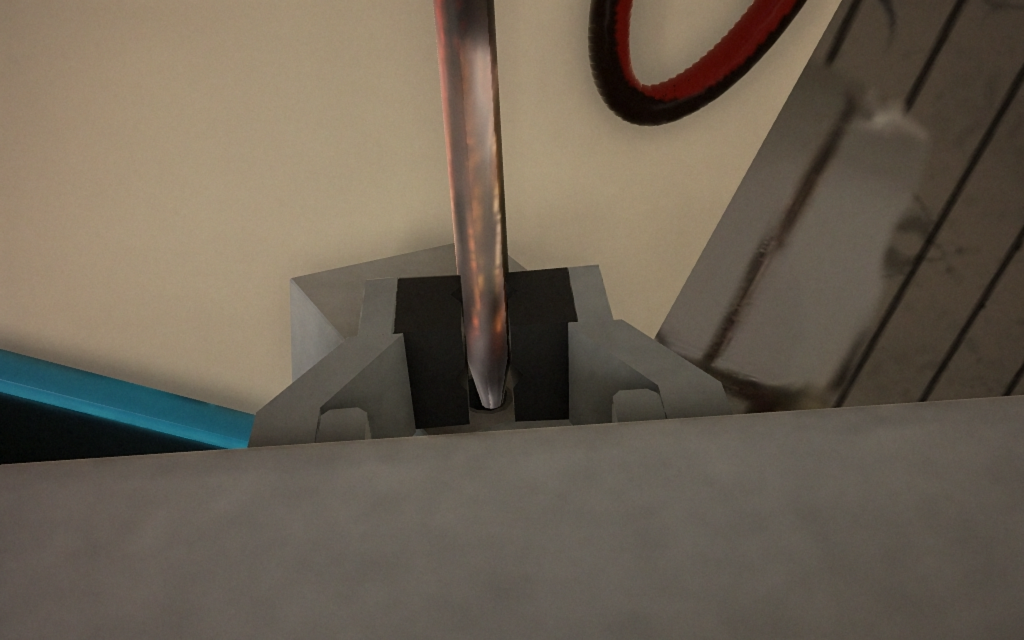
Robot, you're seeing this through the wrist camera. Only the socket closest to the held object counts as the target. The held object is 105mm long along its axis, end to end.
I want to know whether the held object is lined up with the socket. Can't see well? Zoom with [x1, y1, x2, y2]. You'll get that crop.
[320, 210, 640, 530]
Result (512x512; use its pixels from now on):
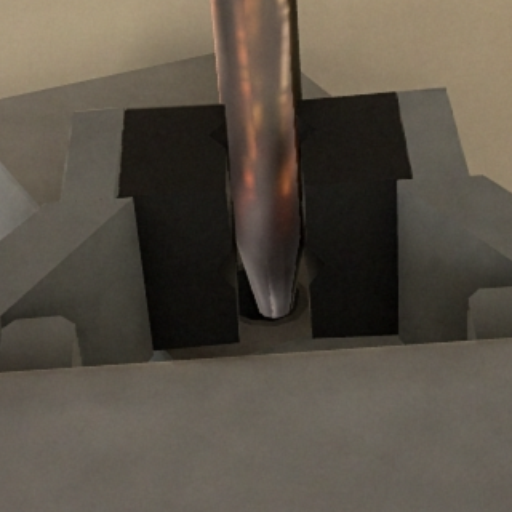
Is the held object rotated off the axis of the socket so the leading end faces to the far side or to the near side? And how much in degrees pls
3 degrees to the near side
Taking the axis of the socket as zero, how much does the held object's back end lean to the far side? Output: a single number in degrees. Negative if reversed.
3
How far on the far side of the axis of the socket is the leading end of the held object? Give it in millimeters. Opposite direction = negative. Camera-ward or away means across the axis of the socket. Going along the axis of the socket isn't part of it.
-9
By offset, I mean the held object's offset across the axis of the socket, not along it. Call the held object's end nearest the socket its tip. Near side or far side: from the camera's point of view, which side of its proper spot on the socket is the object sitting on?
Near side
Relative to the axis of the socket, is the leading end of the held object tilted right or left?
Right
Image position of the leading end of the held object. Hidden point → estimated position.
[275, 308]
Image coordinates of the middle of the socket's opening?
[258, 294]
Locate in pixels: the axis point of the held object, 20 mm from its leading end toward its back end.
[262, 135]
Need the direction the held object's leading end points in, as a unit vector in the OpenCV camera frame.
[0.05, 0.88, 0.47]
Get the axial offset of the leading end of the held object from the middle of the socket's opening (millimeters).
5
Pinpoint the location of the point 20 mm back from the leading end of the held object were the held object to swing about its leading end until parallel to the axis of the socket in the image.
[294, 142]
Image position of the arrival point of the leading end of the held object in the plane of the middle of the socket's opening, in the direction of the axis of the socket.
[271, 349]
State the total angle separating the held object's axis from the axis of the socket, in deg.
10
